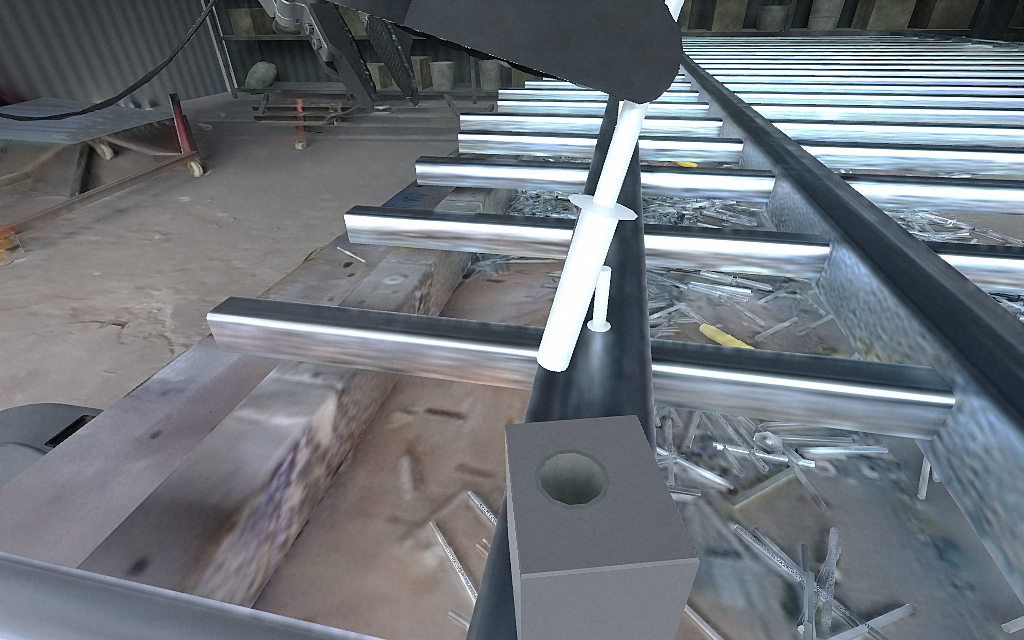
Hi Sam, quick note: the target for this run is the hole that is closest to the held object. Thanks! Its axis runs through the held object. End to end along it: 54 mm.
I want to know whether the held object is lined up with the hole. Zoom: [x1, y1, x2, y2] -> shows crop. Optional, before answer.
[340, 70, 770, 500]
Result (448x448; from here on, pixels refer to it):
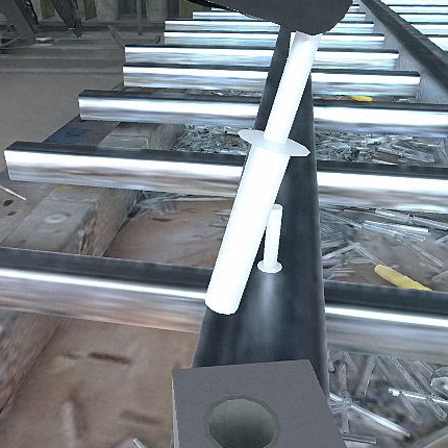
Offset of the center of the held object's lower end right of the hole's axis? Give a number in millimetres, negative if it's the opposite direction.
-4.1
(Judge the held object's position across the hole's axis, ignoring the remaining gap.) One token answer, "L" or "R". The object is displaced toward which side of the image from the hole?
L
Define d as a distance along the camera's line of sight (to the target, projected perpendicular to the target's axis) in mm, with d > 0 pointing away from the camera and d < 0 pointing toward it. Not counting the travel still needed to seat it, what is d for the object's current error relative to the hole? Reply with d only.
0.9
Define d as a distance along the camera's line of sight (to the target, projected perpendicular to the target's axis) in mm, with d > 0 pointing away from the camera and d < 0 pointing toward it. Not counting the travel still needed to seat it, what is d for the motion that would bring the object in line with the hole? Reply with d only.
-0.9
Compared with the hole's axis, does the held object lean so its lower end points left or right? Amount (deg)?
Left, 13 deg
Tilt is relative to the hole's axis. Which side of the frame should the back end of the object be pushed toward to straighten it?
Left
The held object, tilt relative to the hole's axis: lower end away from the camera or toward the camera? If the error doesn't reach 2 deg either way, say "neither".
Toward
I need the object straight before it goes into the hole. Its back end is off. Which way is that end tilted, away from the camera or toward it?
Away from the camera.
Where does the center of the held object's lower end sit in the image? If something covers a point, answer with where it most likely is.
[221, 304]
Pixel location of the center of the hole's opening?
[241, 424]
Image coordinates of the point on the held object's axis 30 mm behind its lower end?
[289, 92]
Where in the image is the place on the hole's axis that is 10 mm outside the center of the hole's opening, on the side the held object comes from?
[244, 381]
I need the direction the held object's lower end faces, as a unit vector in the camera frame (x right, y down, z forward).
[-0.22, 0.85, 0.48]
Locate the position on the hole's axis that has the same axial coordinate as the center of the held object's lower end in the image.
[250, 309]
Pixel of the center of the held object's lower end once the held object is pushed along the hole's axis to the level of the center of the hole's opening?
[216, 418]
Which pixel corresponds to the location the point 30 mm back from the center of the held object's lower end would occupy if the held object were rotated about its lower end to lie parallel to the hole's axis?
[228, 89]
